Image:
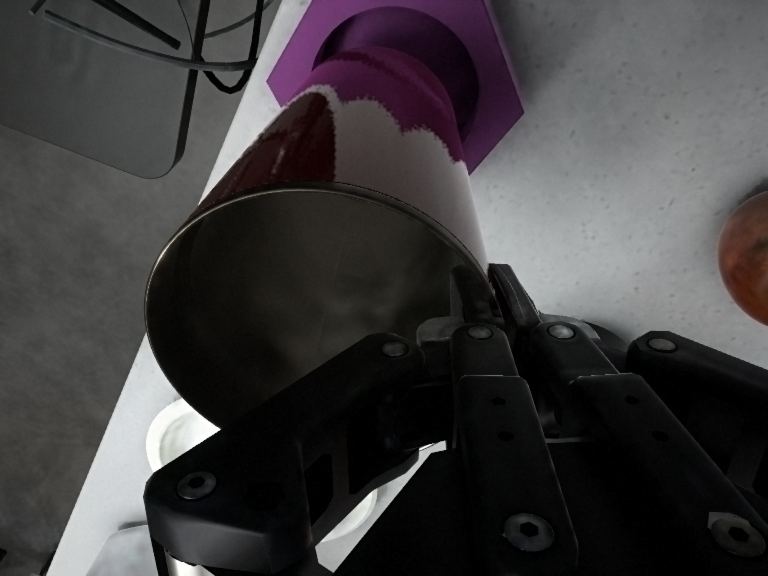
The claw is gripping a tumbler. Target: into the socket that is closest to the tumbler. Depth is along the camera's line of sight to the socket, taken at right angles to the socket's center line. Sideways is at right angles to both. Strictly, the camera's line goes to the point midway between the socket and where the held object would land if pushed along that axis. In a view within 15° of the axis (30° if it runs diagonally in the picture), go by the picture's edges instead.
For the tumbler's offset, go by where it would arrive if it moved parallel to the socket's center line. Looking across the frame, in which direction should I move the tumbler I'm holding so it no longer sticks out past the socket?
To the right.
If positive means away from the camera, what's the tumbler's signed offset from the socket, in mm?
+11.0 mm
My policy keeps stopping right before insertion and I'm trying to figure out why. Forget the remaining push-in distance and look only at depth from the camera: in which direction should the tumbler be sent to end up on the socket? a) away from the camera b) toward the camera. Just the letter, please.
b
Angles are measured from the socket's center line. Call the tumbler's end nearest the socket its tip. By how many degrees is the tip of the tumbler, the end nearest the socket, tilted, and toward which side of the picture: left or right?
3° to the left
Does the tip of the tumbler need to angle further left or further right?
Further right
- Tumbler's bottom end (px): (374, 129)
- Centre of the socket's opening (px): (393, 97)
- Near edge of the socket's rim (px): (426, 13)
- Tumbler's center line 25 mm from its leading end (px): (368, 153)
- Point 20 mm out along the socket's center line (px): (386, 113)
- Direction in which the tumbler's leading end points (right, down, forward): [0.08, -0.58, 0.81]
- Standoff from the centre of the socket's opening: 13.5 mm
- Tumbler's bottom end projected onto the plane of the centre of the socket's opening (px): (378, 117)
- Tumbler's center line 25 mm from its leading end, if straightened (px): (364, 153)
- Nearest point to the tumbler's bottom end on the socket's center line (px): (389, 108)
